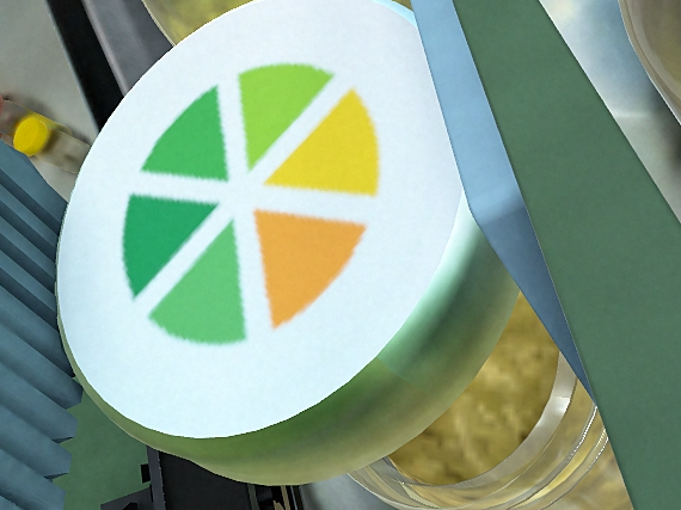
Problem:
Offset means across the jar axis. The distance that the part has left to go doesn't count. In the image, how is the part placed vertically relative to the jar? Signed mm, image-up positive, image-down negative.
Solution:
+5.9 mm
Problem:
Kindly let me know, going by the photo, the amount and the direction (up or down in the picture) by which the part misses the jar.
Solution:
Up, 5.9 mm
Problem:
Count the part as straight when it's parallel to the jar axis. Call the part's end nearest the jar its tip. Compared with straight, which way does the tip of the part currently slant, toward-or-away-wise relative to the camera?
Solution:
Away from the camera
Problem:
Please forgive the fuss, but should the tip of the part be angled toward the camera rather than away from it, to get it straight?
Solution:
Yes
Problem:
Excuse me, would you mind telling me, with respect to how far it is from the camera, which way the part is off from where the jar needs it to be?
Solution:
Too near the camera
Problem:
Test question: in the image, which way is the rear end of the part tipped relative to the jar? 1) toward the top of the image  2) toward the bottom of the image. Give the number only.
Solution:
1
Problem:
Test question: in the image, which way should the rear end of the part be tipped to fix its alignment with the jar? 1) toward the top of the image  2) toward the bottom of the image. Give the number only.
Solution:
2
